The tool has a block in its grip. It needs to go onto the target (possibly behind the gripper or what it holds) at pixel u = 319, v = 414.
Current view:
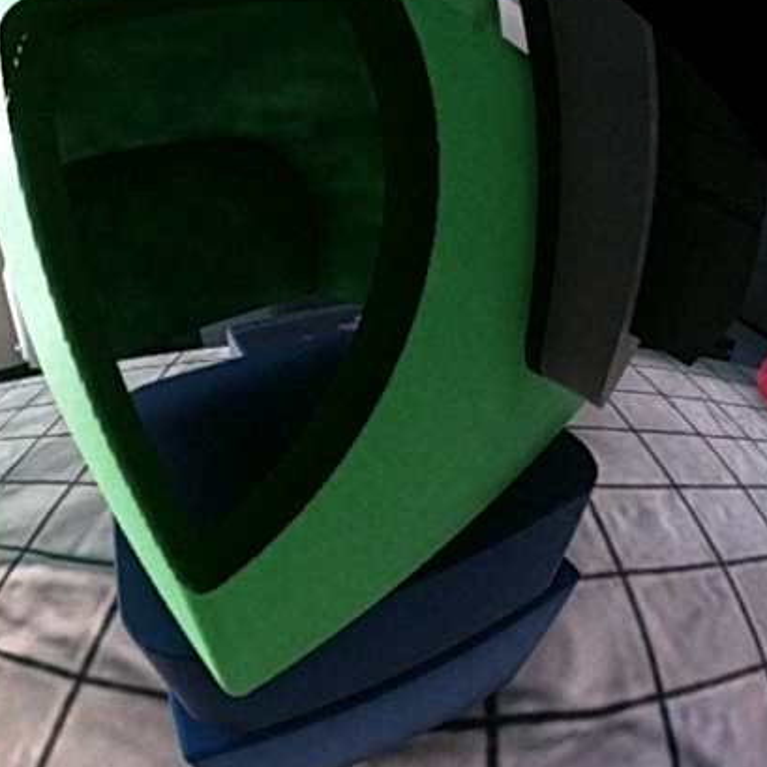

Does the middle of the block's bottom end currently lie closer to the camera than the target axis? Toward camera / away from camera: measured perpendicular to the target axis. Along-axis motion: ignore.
No
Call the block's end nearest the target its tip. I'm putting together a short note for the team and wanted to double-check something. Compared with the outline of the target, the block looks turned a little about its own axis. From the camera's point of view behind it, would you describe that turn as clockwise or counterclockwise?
Counterclockwise
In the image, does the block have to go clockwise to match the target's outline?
Yes.
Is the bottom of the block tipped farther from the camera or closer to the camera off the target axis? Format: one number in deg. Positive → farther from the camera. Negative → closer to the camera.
4
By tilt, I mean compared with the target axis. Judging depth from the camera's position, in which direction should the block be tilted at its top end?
Away from the camera's position
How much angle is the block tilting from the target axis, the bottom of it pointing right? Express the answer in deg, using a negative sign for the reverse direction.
-4
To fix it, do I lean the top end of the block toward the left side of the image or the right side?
Left side
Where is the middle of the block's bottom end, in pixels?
(303, 379)
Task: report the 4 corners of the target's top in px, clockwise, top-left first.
(108, 393), (384, 322), (624, 469), (120, 686)
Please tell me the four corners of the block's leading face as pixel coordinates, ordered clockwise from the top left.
(48, 385), (319, 290), (585, 404), (233, 704)
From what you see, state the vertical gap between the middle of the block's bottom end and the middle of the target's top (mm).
4.0 mm
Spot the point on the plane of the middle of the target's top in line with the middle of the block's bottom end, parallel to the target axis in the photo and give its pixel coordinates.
(305, 404)
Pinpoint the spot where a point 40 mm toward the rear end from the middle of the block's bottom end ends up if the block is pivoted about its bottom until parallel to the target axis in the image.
(258, 88)
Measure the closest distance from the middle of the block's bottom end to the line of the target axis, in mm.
3.8 mm
